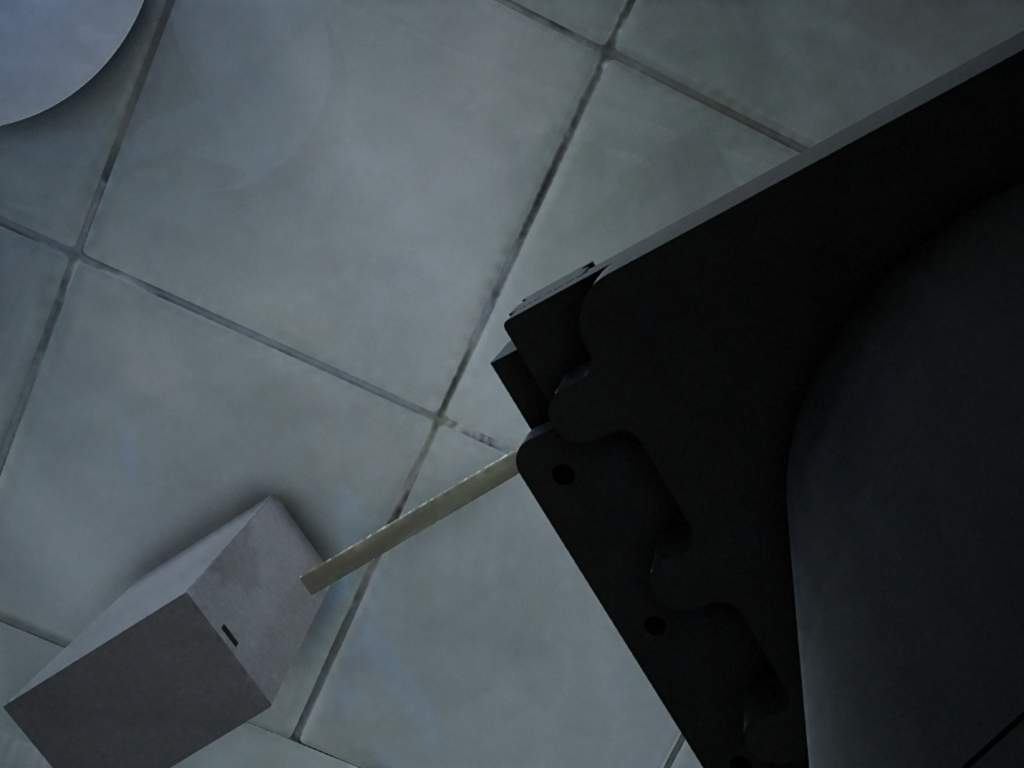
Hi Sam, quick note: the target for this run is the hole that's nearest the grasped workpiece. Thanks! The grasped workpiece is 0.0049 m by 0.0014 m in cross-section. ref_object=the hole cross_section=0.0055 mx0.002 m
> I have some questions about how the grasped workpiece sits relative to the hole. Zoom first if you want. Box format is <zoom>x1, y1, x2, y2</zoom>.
<zoom>170, 470, 420, 720</zoom>
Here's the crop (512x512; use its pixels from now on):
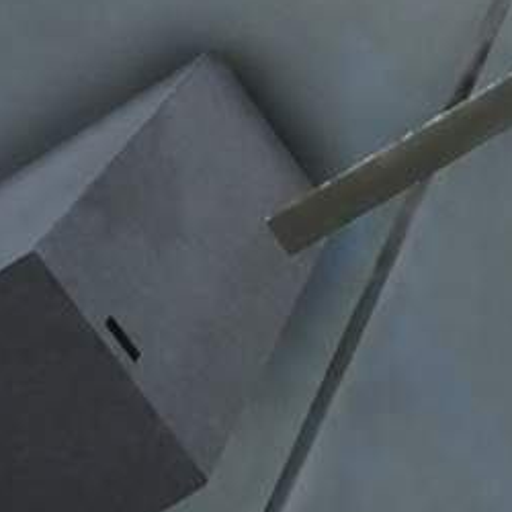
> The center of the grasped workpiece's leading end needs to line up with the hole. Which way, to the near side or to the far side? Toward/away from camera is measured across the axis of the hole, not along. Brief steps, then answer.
Leading end at [278, 237], hole at [122, 338]
Gap along the axis ≈ 19.7 mm
Pushed straight in, it lands at [128, 329]
Its miss has a component of 9.6 px to the far side
Scale that way ≈ 4.96 px/mm
Offset = 9.6 / 4.96 = 1.9 mm
Final answer: Near side
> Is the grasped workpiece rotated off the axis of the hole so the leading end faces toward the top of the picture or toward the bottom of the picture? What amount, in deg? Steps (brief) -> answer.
Leading end at [278, 237]
20 mm back along its center line: [436, 143]
If it were straight, that would be at [433, 141]
The difference has a component of 3.6 px toward the bottom of the picture
At about 9.42 px/mm, that's 3.6 / 9.42 = 0.4 mm
Its back end leans asin(0.4 / 20) = 1° that way, so its leading end points toward the top of the picture
Final answer: 1° up
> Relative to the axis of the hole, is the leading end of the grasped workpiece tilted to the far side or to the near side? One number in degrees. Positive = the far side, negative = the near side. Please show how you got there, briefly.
If it were straight, the grasped workpiece would be seen about 66° from end-on
It's seen about 68° from end-on
Its back end leans 68 - 66 = 2° to the far side, so its leading end points to the near side
Final answer: -2
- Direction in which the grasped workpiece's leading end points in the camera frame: [-0.86, 0.51, 0.05]
